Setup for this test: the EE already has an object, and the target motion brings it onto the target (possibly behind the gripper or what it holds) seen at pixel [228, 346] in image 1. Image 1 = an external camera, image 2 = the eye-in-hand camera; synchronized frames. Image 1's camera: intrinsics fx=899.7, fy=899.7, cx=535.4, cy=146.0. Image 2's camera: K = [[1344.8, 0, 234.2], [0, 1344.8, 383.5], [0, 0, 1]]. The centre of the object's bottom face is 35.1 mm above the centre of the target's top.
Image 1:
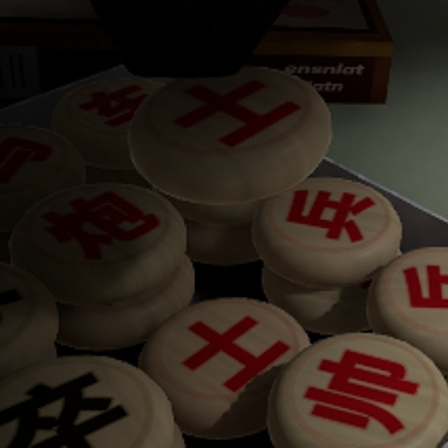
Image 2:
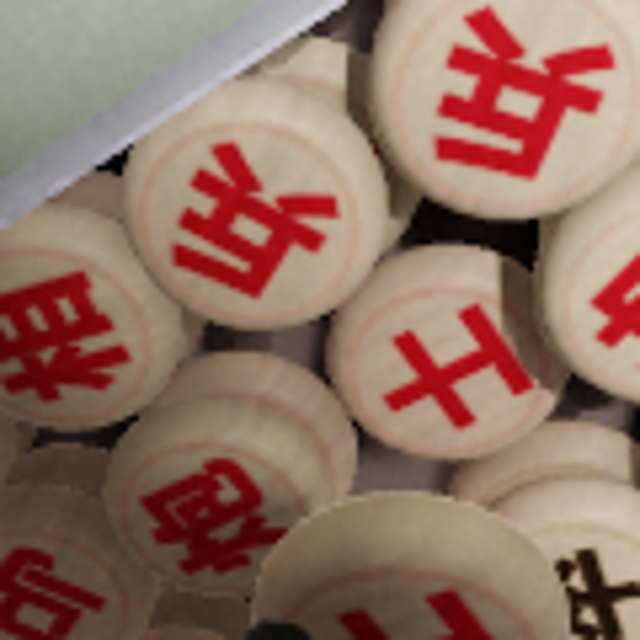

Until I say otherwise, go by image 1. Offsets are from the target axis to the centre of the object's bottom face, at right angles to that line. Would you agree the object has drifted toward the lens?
No
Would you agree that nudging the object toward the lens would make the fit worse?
No
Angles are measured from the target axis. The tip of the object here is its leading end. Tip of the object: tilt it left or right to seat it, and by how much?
Left by 7°
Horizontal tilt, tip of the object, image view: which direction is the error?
Right
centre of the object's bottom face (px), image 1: x=236, y=154
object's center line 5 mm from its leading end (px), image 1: x=232, y=125
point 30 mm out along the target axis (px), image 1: x=232, y=194
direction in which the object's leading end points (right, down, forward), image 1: [-0.08, 0.81, 0.58]
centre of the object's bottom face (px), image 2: x=410, y=582
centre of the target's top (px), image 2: x=446, y=374
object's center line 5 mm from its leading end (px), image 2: x=408, y=627
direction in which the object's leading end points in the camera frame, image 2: [0.14, -0.66, 0.74]
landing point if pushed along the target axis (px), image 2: x=423, y=367
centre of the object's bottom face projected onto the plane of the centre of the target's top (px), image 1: x=231, y=334
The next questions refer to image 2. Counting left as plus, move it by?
-2.5 mm
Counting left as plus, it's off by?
2.5 mm
